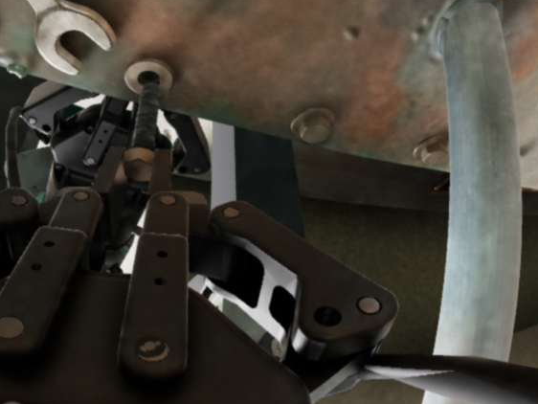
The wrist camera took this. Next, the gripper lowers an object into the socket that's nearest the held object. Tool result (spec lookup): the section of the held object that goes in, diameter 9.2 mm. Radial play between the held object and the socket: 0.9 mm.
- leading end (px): (151, 88)
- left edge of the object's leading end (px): (141, 86)
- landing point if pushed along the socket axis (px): (152, 84)
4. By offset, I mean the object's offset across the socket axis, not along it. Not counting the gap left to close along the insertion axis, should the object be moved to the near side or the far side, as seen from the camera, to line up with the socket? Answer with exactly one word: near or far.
near
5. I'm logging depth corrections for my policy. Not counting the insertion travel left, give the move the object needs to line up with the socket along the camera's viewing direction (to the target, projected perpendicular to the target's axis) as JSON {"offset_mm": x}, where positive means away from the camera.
{"offset_mm": -2.7}
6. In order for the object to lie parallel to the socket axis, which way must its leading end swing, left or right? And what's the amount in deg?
right, 1°
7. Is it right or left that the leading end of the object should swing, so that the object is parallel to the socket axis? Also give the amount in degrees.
right, 1°
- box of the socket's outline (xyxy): [137, 70, 161, 88]
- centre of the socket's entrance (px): (149, 79)
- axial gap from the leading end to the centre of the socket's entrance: 2.8 mm
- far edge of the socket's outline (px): (147, 87)
